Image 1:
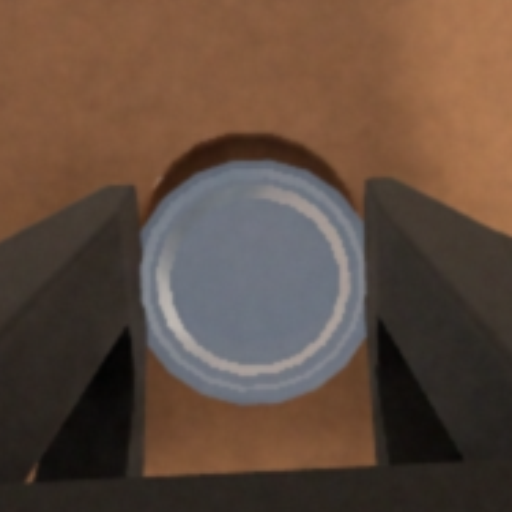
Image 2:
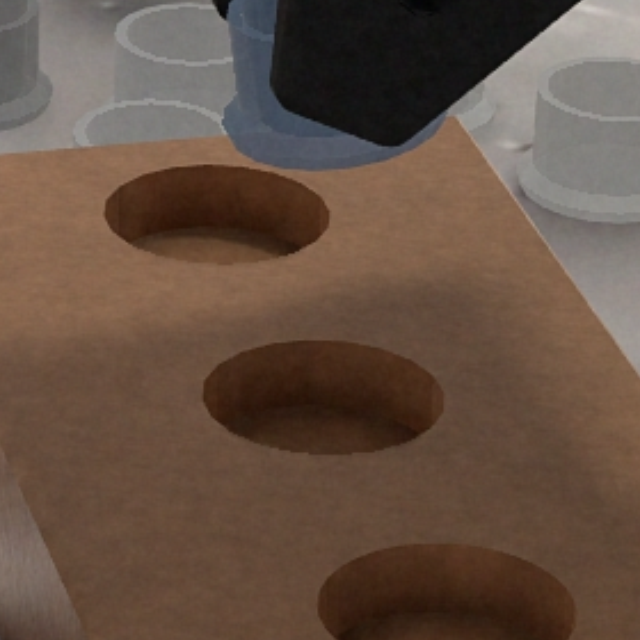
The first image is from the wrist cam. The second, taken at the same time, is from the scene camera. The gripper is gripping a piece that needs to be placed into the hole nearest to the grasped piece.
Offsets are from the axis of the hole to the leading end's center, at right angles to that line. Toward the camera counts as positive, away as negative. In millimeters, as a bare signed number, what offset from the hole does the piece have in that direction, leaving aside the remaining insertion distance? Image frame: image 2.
-2
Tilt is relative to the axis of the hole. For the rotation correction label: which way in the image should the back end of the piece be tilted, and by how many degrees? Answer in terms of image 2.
Right, 8°
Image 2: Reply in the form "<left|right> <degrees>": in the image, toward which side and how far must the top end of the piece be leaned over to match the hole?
right 8
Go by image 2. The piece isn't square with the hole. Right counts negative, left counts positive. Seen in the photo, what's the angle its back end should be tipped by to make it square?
-8°
